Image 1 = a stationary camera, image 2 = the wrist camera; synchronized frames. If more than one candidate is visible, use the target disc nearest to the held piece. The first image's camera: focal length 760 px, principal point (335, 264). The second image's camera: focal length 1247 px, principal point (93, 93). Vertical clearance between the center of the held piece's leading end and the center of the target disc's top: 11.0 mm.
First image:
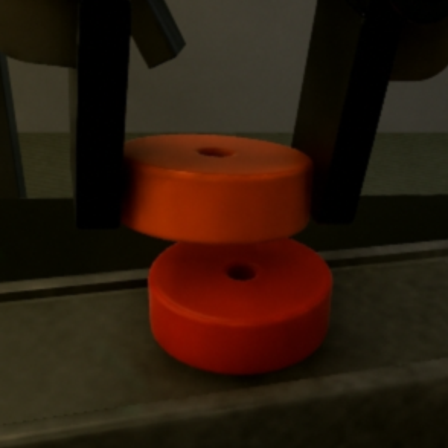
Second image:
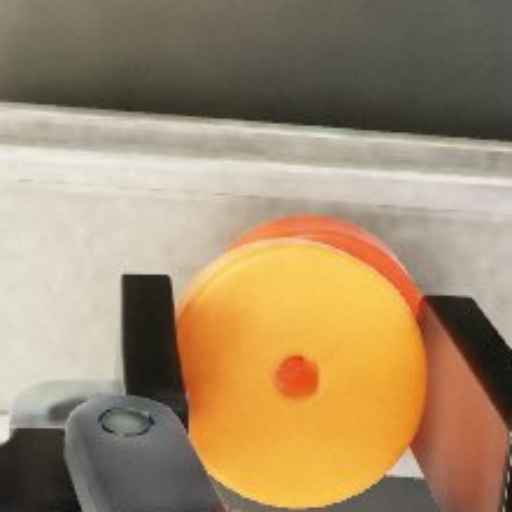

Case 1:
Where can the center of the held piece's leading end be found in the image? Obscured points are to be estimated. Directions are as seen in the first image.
(213, 216)
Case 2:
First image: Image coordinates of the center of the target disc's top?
(241, 269)
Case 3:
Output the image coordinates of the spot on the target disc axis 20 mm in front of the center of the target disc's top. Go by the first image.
(242, 170)
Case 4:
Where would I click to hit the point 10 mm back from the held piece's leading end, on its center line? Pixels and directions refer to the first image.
(215, 160)
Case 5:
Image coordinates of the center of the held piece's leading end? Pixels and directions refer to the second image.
(284, 360)
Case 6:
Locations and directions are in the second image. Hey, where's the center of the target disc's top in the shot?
(313, 344)
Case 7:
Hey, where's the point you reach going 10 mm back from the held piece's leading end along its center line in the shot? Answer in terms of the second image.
(296, 374)
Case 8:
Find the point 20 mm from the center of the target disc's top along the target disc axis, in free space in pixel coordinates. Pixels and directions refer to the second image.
(327, 395)
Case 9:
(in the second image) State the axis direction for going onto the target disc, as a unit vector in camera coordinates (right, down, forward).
[0.09, -0.13, 0.99]
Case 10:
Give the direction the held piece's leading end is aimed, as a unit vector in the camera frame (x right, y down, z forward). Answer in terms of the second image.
[0.00, 0.03, 1.00]
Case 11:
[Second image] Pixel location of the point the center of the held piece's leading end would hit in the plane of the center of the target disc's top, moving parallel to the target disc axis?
(280, 335)
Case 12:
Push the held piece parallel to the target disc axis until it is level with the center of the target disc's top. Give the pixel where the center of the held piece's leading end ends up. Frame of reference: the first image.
(214, 269)
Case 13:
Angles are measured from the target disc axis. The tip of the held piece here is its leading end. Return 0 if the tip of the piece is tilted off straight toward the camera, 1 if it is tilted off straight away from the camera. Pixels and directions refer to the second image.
1
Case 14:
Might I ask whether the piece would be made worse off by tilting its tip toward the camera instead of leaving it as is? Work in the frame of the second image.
No
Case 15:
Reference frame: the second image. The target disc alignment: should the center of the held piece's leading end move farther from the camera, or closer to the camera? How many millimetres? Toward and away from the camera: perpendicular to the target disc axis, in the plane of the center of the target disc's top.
farther, 2.4 mm
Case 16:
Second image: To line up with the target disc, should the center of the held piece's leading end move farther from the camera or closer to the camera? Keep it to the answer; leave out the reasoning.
farther
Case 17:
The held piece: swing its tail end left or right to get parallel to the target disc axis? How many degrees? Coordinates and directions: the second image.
left, 7 degrees
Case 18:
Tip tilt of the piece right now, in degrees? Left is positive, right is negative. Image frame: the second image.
+7°
